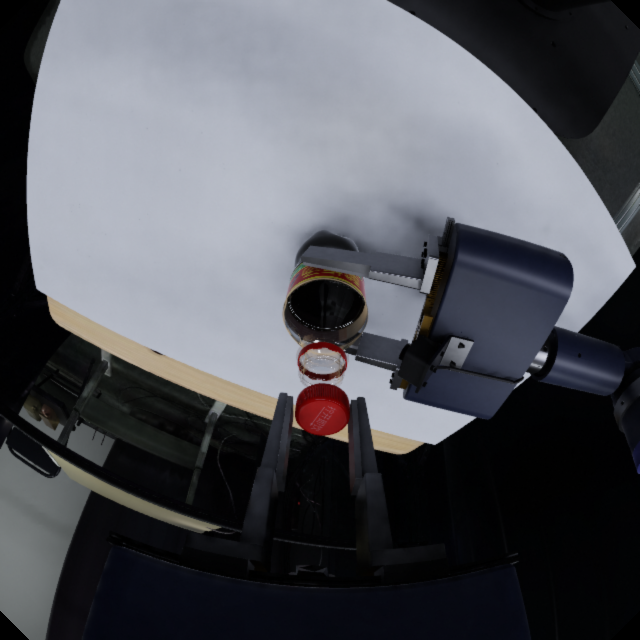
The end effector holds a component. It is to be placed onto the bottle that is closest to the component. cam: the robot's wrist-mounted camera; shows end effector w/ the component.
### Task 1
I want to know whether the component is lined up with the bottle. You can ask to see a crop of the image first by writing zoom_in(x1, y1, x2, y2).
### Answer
zoom_in(280, 340, 390, 450)
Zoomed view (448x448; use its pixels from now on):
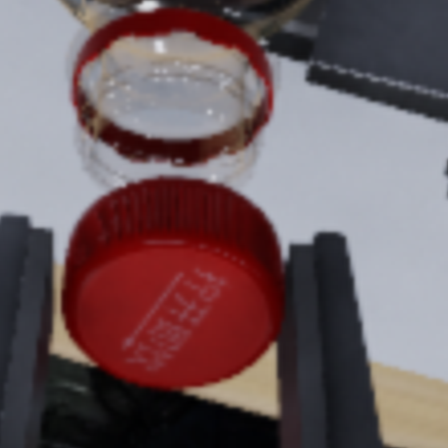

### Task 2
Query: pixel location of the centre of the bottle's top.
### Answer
(168, 160)

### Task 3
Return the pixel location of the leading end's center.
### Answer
(174, 258)

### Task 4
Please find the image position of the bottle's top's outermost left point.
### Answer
(79, 154)

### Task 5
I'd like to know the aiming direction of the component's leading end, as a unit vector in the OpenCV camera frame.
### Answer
[0.03, -0.42, 0.91]

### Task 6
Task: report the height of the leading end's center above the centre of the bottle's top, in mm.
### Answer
13.1

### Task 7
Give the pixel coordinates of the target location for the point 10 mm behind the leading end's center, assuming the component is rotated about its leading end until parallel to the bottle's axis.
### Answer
(171, 319)

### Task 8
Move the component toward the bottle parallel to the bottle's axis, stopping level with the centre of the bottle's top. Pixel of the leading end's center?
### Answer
(178, 185)

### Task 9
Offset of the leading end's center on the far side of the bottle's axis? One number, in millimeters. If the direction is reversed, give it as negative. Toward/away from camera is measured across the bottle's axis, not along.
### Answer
5.7

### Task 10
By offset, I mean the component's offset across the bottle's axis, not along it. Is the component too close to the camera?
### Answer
No.

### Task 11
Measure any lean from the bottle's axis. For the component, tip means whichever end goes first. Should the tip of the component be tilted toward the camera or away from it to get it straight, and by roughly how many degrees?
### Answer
Toward the camera, 15°
